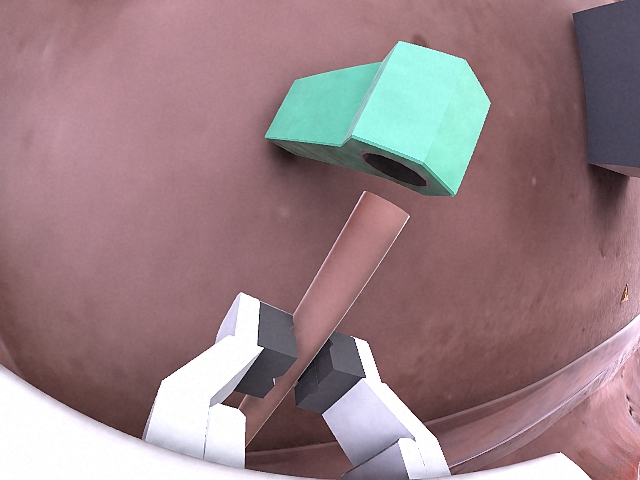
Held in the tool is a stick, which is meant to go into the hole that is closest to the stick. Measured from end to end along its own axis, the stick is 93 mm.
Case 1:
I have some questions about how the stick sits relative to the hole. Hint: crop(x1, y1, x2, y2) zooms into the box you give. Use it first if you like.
crop(240, 130, 500, 390)
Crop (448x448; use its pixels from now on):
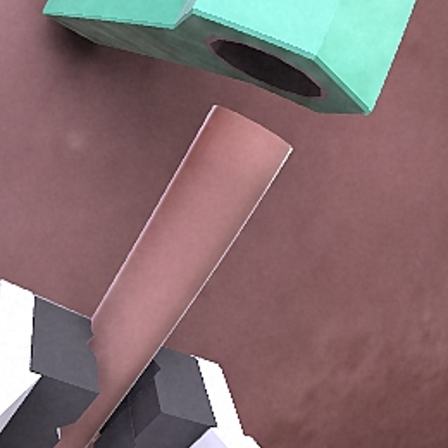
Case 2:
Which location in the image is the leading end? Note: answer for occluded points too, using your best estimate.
(253, 127)
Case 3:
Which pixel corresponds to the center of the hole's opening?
(265, 69)
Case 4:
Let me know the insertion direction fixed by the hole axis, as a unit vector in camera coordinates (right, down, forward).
[0.43, -0.90, -0.09]
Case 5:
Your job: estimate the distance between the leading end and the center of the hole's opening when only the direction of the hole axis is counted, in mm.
8 mm
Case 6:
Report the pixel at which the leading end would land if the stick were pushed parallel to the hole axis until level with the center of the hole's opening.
(279, 70)
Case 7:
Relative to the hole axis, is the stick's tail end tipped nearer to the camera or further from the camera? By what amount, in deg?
Further, 1 degree
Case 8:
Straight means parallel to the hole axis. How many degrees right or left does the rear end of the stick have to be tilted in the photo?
3° right.
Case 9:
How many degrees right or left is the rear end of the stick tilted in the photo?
3° left.
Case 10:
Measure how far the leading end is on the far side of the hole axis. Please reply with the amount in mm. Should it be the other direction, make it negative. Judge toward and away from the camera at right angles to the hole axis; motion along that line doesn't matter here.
-3
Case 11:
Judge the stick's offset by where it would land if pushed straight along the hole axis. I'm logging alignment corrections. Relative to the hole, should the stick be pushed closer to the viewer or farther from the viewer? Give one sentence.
It should be pushed farther from the viewer.
